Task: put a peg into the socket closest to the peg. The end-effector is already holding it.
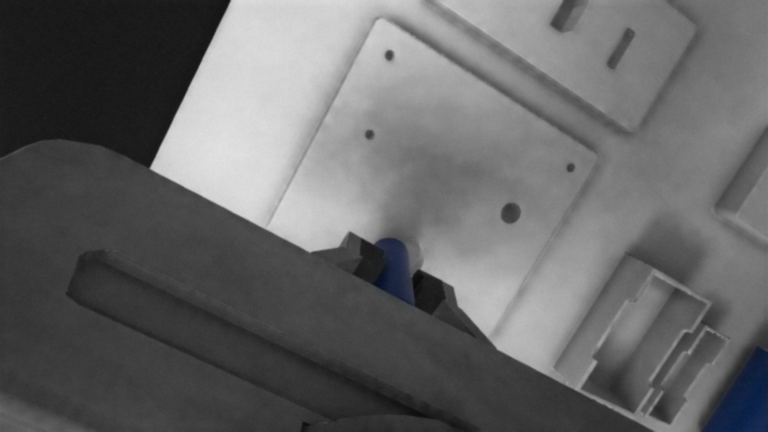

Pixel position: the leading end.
[388, 255]

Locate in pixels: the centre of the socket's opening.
[404, 258]

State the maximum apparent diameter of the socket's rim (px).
41

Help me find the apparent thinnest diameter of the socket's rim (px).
38

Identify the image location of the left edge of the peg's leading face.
[369, 255]

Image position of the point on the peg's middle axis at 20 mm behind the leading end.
[389, 277]

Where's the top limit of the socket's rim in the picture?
[404, 238]

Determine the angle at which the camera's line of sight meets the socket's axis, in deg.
23.4

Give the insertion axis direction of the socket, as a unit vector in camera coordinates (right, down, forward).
[-0.19, -0.25, 0.95]

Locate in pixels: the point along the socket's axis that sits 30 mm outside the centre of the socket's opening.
[423, 285]

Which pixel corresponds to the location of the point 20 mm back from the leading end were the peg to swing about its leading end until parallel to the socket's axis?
[399, 273]

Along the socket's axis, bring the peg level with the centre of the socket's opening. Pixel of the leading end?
[387, 254]

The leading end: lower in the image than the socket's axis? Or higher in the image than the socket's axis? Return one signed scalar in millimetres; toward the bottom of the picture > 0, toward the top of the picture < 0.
-2.3

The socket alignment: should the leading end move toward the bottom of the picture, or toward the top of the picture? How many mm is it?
2.3 mm down

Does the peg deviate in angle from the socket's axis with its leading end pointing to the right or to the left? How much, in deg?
10.8 degrees right

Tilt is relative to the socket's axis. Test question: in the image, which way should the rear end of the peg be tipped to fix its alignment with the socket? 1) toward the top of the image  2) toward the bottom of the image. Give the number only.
1

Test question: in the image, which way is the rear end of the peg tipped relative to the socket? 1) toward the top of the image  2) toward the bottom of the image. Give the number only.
2
